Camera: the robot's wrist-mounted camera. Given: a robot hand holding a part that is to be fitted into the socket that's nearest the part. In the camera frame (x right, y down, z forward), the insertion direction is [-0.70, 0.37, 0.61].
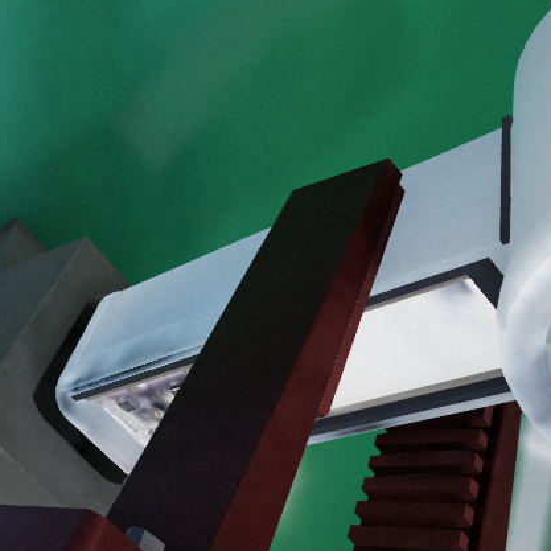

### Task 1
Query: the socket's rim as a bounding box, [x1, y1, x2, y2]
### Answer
[26, 284, 176, 493]
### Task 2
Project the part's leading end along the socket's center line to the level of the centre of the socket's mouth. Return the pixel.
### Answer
(111, 384)
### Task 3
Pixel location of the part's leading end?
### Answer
(123, 382)
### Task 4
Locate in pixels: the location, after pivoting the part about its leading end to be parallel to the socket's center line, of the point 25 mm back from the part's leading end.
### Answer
(202, 365)
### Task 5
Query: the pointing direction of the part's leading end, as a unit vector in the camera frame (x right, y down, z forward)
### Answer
[-0.70, 0.43, 0.57]
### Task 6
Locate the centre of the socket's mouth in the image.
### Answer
(108, 384)
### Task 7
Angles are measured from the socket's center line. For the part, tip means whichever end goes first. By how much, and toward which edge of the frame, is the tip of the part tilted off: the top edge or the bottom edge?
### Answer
4° toward the bottom edge
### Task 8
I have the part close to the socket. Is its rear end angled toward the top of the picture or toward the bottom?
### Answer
Top
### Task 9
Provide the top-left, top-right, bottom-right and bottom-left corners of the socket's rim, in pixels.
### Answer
(98, 284), (176, 369), (119, 493), (26, 401)
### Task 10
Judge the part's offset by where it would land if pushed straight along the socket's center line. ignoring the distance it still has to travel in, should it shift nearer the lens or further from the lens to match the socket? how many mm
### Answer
nearer the lens, 1.0 mm
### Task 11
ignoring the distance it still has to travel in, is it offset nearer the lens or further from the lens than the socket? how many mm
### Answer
further from the lens, 1.0 mm
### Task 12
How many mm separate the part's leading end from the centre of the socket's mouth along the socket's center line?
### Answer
4.0 mm
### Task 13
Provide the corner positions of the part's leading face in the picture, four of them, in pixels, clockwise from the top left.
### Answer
(107, 285), (188, 366), (140, 489), (45, 400)
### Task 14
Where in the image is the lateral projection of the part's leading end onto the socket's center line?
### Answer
(119, 381)
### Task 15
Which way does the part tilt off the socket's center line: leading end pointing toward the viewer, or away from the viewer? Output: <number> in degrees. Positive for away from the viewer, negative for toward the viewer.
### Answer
-1
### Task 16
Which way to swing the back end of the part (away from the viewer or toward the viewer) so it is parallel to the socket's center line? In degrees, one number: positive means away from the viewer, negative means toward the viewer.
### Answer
-1
